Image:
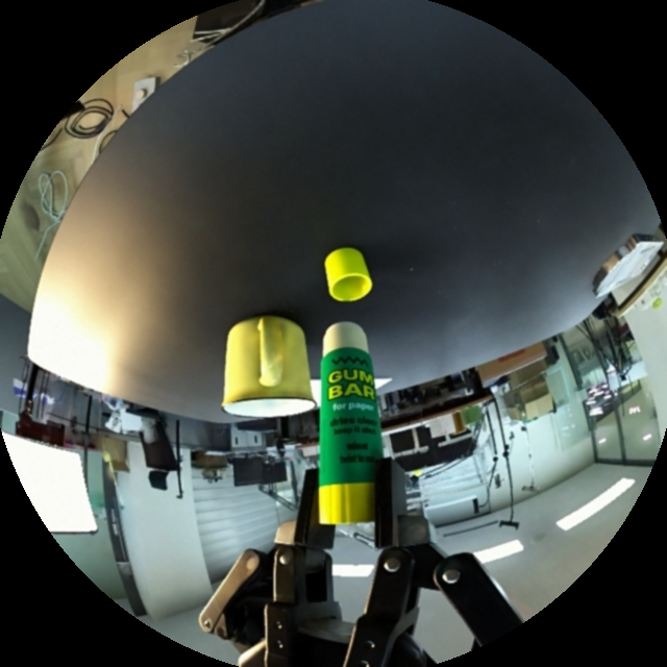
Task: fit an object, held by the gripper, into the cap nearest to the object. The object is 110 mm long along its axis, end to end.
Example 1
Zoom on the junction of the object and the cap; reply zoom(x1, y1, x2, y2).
zoom(230, 230, 500, 500)
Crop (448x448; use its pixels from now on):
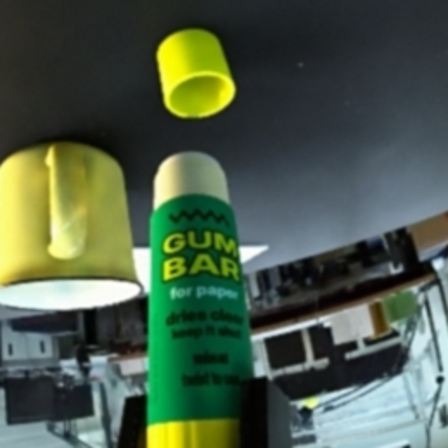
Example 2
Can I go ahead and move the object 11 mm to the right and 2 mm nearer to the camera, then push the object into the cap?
Not yet. Tilt the object's rear end 4° to the right and 17° further from the camera, pivoting on its leading end. Then make that move, and slide it straight in.
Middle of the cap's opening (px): x=200, y=96
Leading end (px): x=189, y=173
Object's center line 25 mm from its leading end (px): x=193, y=224
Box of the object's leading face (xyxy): [158, 150, 221, 194]
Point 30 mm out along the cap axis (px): x=214, y=154
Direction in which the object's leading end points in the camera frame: [-0.01, -0.71, 0.70]
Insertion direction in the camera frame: [-0.14, -0.87, 0.47]
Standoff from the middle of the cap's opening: 35 mm
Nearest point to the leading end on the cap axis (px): x=216, y=166
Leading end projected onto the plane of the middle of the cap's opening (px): x=176, y=103
